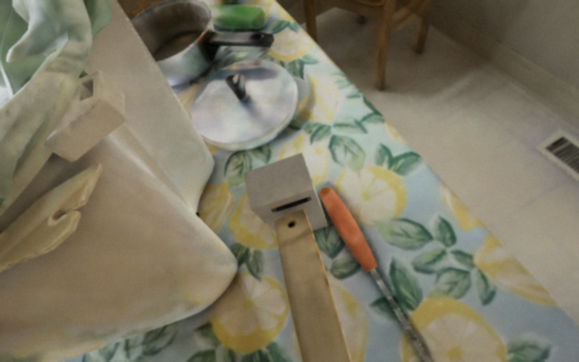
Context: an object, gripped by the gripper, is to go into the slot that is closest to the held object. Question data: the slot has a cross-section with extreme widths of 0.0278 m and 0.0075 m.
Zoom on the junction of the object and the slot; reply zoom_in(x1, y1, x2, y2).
zoom_in(200, 180, 360, 340)
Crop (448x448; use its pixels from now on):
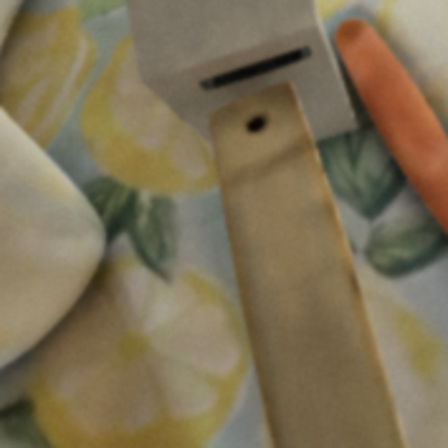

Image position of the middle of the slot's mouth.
[256, 69]

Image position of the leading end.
[250, 101]

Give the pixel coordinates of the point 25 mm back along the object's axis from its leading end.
[267, 163]

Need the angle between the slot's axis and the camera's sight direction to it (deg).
67

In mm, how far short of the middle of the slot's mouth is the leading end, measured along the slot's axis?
6.2 mm

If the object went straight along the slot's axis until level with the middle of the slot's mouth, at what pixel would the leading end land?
[245, 81]

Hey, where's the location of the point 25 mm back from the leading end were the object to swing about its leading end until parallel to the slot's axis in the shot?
[272, 183]

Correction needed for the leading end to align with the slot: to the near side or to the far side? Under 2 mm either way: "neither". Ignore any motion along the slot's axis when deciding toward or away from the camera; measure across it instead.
Near side

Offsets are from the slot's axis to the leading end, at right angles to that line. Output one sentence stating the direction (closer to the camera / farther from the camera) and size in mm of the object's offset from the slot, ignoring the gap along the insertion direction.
The object is 6.8 mm farther from the camera.

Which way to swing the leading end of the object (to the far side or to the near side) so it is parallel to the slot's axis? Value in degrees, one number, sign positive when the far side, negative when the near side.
-26
